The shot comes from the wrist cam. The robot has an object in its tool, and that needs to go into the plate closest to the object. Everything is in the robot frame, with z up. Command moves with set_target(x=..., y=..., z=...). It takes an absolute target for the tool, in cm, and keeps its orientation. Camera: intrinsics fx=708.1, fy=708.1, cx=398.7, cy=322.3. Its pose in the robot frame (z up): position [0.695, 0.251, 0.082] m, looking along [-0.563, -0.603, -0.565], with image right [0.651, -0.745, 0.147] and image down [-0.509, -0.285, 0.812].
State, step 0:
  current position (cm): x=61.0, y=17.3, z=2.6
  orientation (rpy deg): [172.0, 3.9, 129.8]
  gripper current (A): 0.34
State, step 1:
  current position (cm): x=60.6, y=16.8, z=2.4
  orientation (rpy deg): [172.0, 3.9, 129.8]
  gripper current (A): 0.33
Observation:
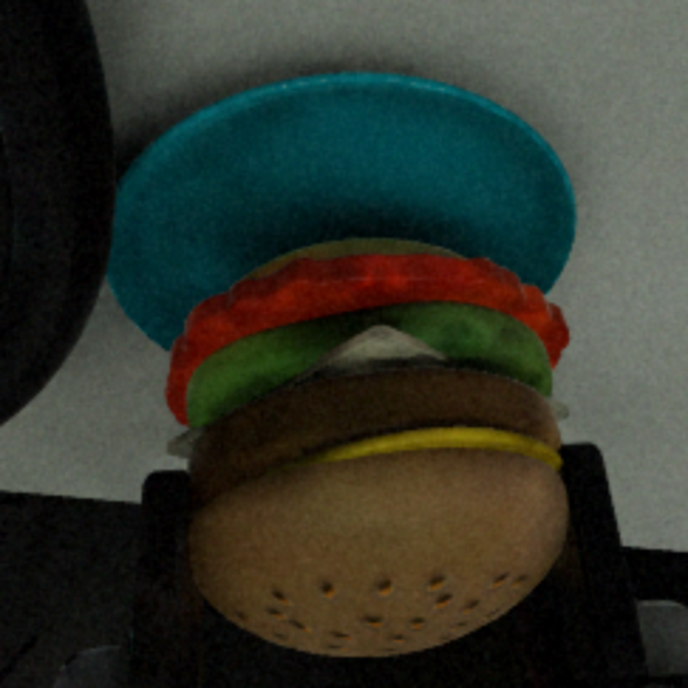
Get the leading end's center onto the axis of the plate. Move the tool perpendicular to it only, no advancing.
set_target(x=61.1, y=17.2, z=2.4)

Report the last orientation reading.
[172.0, 3.9, 129.8]

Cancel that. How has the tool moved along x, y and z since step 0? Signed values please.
x=-0.4, y=-0.5, z=-0.2

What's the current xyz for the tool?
x=60.6, y=16.8, z=2.4
